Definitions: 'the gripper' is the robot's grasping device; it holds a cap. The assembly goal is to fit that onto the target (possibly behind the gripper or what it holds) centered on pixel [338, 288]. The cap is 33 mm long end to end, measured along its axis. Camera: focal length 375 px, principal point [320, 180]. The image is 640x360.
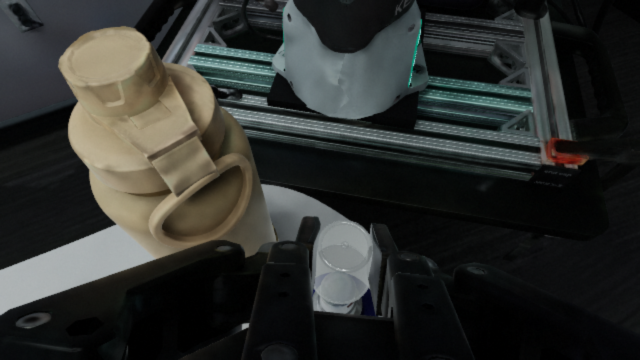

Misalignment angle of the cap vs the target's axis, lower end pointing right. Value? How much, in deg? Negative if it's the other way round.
-0.9
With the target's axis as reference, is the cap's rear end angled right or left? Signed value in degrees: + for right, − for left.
0.9
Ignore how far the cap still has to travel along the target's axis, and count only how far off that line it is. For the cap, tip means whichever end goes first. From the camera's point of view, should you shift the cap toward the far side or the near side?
The near side
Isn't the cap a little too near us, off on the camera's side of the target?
No
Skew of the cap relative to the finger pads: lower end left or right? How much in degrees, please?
left, 0.2 degrees
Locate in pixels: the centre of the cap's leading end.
[340, 272]
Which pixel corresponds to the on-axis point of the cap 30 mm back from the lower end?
[344, 247]
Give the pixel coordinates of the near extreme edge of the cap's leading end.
[336, 304]
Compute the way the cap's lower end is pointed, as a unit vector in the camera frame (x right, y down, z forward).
[-0.01, 0.52, 0.85]
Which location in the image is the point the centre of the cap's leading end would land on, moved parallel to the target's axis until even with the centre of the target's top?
[339, 284]
